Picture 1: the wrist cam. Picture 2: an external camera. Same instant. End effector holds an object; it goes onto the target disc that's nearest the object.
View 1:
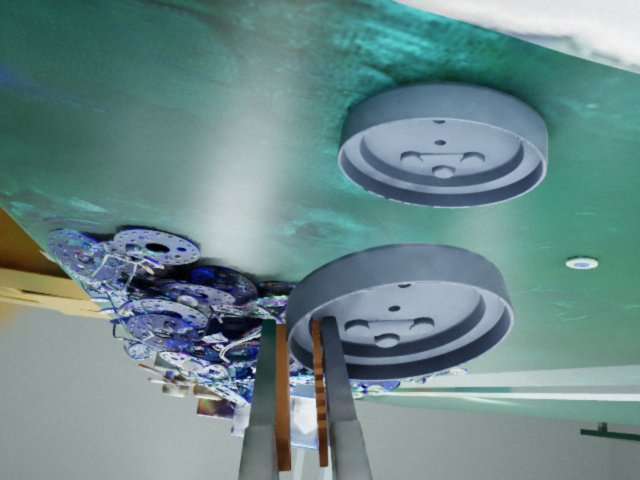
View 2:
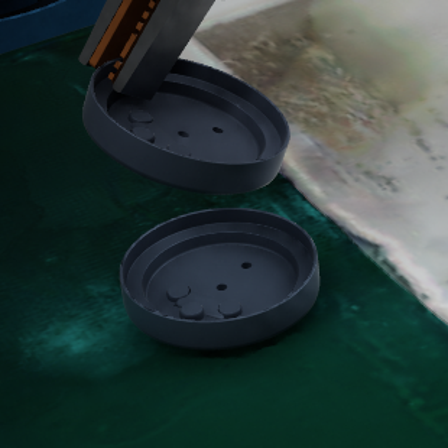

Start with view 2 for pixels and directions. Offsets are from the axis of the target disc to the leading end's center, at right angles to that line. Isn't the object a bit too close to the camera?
No

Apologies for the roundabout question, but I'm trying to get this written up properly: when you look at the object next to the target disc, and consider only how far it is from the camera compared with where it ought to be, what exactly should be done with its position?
Move it closer to the camera

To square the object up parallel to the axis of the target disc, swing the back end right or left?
Left

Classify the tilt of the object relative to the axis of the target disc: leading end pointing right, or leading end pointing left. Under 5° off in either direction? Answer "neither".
Left

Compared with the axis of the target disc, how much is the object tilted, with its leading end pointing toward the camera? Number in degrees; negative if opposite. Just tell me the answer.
1.4

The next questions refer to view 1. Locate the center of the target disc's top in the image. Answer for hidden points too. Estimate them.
(437, 170)

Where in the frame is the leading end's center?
(392, 298)

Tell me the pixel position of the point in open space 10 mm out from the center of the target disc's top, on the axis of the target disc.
(435, 200)

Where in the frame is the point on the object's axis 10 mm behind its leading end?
(397, 329)

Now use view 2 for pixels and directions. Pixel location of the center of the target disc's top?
(218, 262)

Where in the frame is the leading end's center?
(180, 143)

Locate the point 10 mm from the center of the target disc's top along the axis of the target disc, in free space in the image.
(215, 237)

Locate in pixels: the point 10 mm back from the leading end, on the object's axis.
(188, 116)

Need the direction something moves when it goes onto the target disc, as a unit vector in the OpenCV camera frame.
[0.04, 0.81, 0.59]

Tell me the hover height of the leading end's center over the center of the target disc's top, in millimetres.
42.3 mm

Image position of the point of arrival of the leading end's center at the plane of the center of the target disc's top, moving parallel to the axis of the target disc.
(195, 253)

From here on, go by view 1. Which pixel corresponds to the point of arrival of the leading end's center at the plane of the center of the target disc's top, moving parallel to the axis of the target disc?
(406, 168)
